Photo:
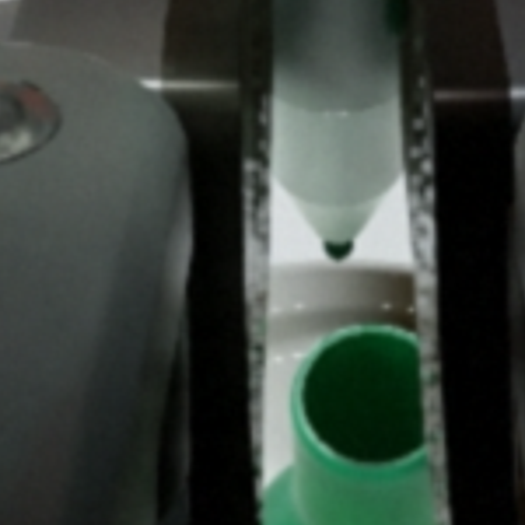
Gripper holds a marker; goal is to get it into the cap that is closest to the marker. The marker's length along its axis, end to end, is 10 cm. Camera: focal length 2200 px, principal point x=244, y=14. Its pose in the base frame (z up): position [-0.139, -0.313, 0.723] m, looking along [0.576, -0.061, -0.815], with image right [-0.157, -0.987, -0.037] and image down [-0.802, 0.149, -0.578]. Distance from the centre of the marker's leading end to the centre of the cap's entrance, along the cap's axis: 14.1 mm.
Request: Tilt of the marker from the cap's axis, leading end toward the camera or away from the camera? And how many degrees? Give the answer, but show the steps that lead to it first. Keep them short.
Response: If it were straight, the marker would be seen about 29° from end-on
It's seen about 28° from end-on
Its rear end leans 29 - 28 = 1° toward the camera, so its leading end points away from the camera
Answer: away, 1°
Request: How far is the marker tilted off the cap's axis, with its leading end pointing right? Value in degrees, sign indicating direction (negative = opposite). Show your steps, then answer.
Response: Leading end at x=338, y=262
20 mm back along its center line: x=335, y=82
If it were straight, that would be at x=337, y=78
The difference has a component of 1.7 px left
At about 18.9 px/mm, that's 1.7 / 18.9 = 0.1 mm
Its rear end leans asin(0.1 / 20) = 0° that way
Answer: 0
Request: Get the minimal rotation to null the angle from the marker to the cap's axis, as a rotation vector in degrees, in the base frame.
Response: [0, 1, 0]
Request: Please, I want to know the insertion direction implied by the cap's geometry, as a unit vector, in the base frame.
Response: [0.00, 0.00, -1.00]
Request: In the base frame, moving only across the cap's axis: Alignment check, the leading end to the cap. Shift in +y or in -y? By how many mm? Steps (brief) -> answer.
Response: Move right ≈ 2.3 mm, along [-0.19, -0.98, 0.00]
Move away from the camera ≈ -2.1 mm, along [0.98, -0.19, 0.00]
y: 2.3 × -0.98 + -2.1 × -0.19 = -1.9 mm
Answer: -y, 1.9 mm
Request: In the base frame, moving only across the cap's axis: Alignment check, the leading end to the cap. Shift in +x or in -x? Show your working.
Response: Move right ≈ 2.3 mm, along [-0.19, -0.98, 0.00]
Move away from the camera ≈ -2.1 mm, along [0.98, -0.19, 0.00]
x: 2.3 × -0.19 + -2.1 × 0.98 = -2.5 mm
Answer: -x
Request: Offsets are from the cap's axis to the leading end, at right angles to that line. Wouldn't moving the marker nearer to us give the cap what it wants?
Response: Yes
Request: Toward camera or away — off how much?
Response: 2.1 mm away from the camera.
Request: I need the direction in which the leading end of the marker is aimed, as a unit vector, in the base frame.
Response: [0.01, -0.01, -1.00]
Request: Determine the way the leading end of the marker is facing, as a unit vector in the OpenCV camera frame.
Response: [0.04, 0.57, 0.82]
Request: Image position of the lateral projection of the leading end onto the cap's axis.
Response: x=375, y=293
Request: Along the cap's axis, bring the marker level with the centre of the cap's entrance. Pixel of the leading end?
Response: x=338, y=367
